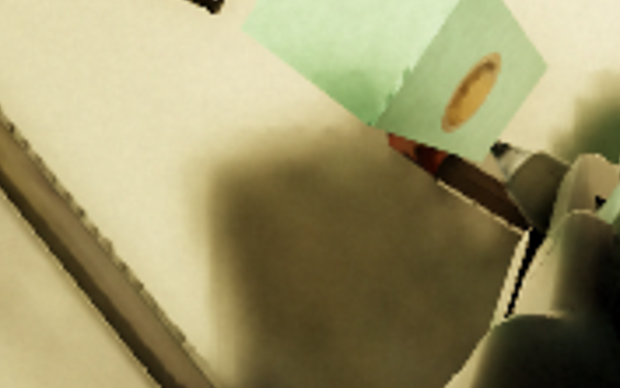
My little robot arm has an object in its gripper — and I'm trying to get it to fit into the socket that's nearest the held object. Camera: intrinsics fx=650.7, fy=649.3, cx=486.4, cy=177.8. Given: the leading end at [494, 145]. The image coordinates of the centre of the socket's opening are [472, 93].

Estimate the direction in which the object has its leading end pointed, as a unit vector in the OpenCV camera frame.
[-0.68, -0.61, 0.40]

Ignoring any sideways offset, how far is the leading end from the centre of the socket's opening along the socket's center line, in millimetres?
7.6 mm

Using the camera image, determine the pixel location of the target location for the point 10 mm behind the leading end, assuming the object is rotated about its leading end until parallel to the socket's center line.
[539, 177]

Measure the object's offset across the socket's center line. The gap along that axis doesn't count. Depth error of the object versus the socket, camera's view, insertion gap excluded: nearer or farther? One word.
farther

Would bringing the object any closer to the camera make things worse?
No

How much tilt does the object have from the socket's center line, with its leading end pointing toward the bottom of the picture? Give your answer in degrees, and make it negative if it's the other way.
-4

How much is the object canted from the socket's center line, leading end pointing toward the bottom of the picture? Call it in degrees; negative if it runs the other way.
-4

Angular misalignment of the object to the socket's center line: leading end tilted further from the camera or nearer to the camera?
further

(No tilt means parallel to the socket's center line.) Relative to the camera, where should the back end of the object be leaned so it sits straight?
Away from the camera
